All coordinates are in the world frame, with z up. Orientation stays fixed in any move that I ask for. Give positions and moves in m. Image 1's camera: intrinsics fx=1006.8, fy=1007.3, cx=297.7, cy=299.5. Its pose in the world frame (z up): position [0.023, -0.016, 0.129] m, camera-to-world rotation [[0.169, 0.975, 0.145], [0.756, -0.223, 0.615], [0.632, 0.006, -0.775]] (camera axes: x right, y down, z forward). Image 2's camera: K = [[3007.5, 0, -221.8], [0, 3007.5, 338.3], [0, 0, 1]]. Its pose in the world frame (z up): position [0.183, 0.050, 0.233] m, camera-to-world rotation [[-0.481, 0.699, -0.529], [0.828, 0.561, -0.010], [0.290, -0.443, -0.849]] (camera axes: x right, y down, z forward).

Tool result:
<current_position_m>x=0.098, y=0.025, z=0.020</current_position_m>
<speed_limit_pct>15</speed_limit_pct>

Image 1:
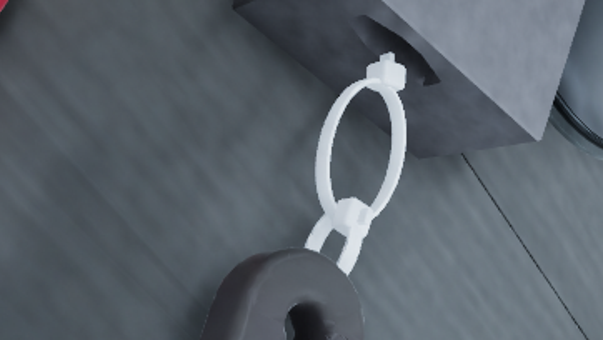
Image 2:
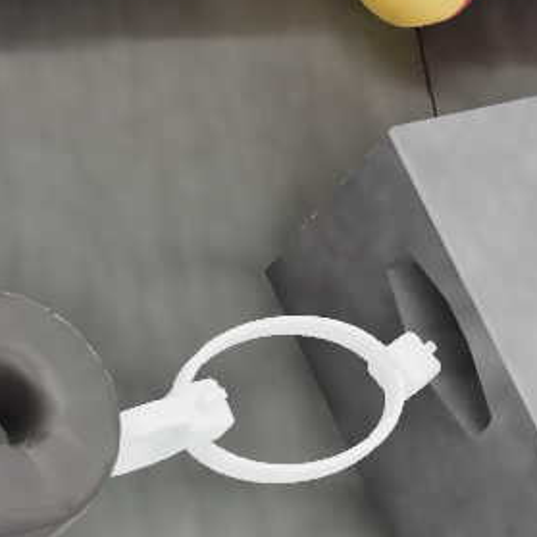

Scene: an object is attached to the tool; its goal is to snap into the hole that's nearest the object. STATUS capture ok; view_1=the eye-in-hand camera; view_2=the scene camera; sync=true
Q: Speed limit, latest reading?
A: 15%
